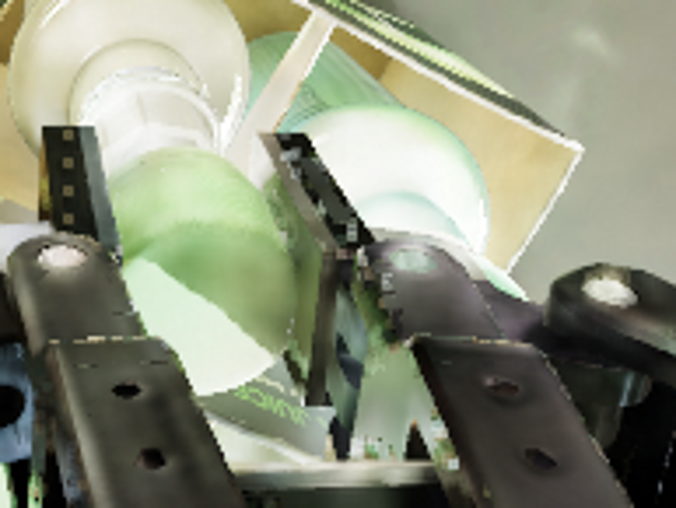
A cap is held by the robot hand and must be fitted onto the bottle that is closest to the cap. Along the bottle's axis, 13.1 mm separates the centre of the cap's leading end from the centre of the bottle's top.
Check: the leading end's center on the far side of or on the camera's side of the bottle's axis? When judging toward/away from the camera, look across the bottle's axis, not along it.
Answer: Far side

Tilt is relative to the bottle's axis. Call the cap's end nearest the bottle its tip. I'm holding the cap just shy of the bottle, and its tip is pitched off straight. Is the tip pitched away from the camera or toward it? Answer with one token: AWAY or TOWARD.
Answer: TOWARD

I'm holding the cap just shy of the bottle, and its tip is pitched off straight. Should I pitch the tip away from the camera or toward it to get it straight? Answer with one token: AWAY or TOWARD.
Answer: AWAY
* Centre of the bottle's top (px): (160, 187)
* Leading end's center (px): (173, 227)
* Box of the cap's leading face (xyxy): [84, 145, 263, 305]
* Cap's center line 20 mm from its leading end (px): (197, 301)
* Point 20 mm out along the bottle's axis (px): (174, 235)
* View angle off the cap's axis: 29°
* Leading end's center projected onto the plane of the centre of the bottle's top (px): (164, 196)
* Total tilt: 7°
